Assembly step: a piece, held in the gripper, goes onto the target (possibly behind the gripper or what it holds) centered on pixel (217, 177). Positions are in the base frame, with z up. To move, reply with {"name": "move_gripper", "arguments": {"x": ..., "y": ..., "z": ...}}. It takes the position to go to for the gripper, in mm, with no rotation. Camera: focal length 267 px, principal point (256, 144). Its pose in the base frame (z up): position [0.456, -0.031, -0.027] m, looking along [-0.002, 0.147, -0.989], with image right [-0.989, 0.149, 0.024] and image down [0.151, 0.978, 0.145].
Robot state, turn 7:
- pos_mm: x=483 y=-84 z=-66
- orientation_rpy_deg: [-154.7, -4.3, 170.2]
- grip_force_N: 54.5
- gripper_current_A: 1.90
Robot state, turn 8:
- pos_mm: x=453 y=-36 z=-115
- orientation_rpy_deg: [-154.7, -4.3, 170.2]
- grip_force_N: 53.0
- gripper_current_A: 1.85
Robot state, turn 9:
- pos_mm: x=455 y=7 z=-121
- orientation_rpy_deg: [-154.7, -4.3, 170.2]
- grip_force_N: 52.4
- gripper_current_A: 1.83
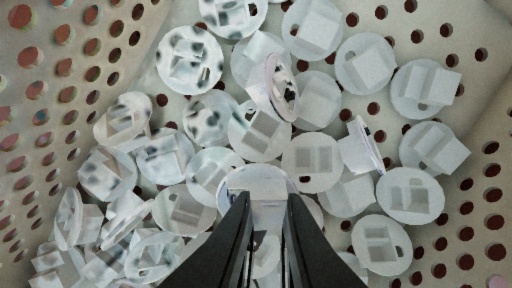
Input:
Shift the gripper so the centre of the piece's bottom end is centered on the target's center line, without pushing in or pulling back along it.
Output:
{"name": "move_gripper", "arguments": {"x": 475, "y": 4, "z": -121}}
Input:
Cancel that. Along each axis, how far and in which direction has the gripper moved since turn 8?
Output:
x=2 y=43 z=-6
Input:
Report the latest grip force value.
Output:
52.4 N
